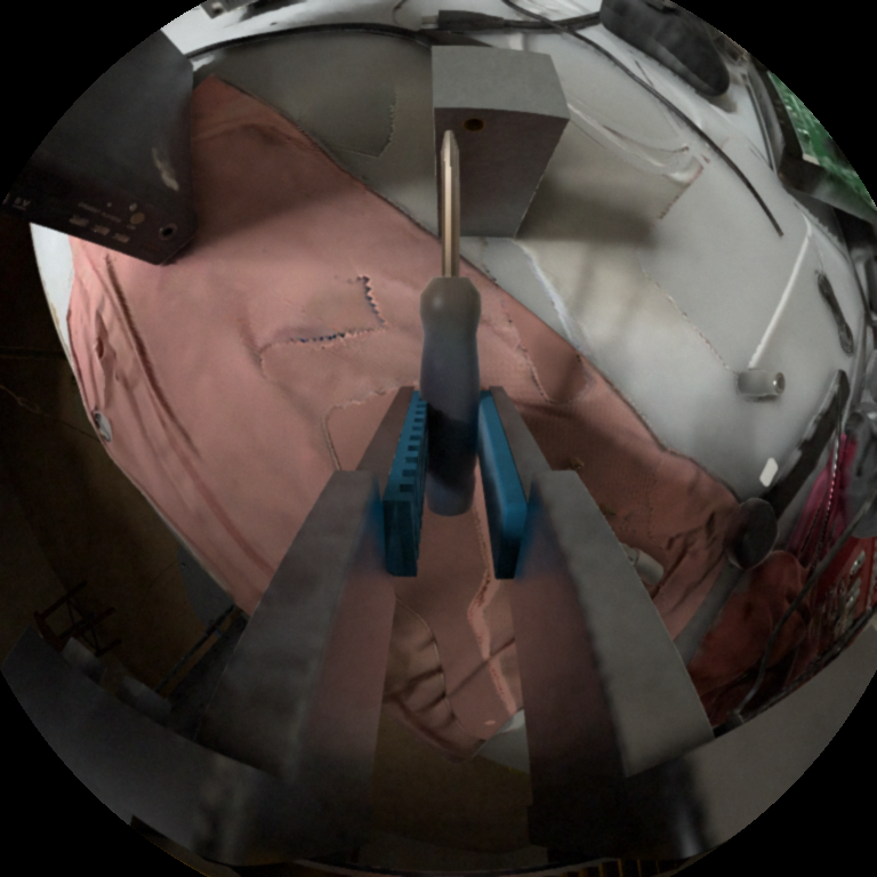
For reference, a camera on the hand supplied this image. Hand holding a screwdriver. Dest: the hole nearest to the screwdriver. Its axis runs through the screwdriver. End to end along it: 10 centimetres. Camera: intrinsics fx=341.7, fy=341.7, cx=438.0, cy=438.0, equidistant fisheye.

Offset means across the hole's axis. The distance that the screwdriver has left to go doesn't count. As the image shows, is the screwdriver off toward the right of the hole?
No
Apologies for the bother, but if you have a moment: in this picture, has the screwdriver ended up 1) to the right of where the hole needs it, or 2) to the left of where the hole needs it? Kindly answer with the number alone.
2
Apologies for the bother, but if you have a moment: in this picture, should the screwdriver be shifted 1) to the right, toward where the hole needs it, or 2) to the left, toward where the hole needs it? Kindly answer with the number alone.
1
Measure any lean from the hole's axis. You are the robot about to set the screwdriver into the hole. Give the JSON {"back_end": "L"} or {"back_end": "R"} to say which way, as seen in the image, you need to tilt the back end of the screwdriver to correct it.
{"back_end": "R"}
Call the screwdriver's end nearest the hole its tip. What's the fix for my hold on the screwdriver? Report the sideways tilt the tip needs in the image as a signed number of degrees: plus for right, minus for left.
-2°
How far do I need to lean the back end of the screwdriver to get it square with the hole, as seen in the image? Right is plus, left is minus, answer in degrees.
2°
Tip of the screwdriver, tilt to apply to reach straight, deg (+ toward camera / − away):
-20°
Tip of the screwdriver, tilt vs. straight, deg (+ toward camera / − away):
20°
